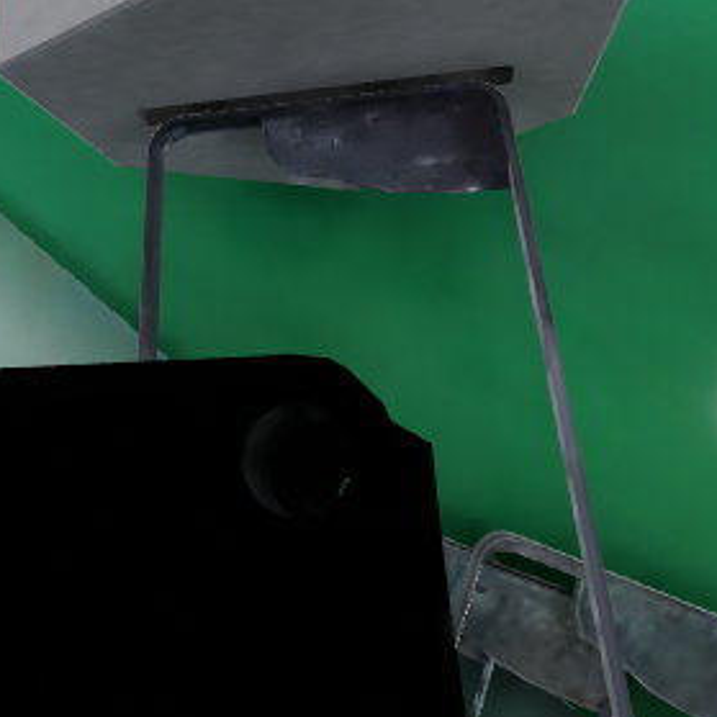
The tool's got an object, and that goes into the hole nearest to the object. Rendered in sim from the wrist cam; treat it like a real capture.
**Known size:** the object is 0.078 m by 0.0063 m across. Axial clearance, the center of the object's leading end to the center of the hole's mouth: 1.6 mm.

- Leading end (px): x=324, y=103
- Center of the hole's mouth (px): x=323, y=96
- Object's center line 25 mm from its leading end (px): x=332, y=205
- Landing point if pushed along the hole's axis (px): x=324, y=97
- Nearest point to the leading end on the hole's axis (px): x=324, y=103
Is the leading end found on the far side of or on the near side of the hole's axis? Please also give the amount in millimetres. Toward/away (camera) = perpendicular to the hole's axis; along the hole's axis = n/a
Far side, 0.3 mm
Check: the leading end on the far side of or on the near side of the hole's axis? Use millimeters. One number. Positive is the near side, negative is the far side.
-0.3
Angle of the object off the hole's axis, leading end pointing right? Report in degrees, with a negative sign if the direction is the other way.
1
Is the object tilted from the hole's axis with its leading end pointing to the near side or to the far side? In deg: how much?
Far side, 13°
